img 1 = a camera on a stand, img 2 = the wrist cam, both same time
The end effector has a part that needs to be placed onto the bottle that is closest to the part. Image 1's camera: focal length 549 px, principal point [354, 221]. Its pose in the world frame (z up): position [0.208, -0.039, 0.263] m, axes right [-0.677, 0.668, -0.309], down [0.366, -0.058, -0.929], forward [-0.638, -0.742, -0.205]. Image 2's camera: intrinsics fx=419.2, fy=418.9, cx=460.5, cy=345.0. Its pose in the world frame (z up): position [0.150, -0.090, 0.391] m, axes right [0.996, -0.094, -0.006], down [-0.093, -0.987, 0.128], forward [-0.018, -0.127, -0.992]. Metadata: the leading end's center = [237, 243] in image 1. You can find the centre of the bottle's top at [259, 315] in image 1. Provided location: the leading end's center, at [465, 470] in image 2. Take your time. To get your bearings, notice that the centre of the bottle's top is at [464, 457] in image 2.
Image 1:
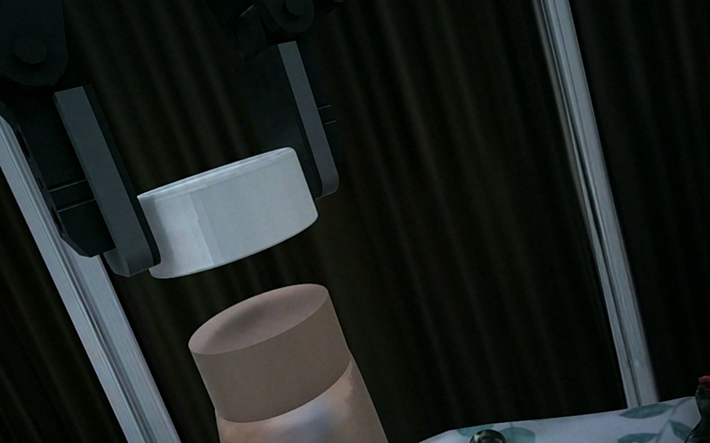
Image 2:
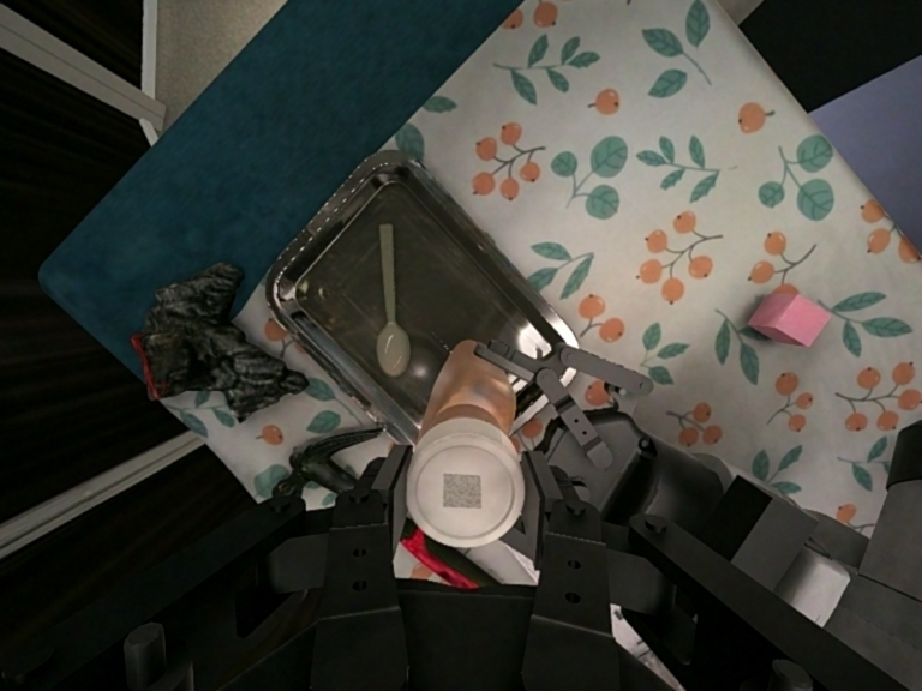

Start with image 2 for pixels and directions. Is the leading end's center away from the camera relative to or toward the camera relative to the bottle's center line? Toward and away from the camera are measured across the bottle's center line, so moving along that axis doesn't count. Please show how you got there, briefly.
Image 2: leading end at [465, 470], bottle at [464, 457]
Image 1: leading end at [237, 243], bottle at [259, 315]
Let g be the gap along the axis, d the offset away from image 2's camera, and s the offset to the right in image 2
s ≈ 0.0 mm
In image 2 it looks 4.7 mm out along the axis: 0.38 g + 0.92 d = 4.7
In image 1 it looks 18.2 mm out along the axis: 0.95 g + 0.28 d - 0.12 s = 18.2
Solving: g = 20.1 mm, d = -3.2 mm
Final answer: toward
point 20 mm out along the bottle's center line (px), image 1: [231, 242]
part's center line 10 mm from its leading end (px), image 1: [222, 204]
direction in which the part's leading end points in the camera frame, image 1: [0.30, 0.93, 0.20]
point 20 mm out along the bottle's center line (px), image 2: [465, 478]
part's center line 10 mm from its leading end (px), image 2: [464, 482]
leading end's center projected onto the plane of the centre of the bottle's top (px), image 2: [464, 450]
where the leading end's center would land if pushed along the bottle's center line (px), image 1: [265, 316]
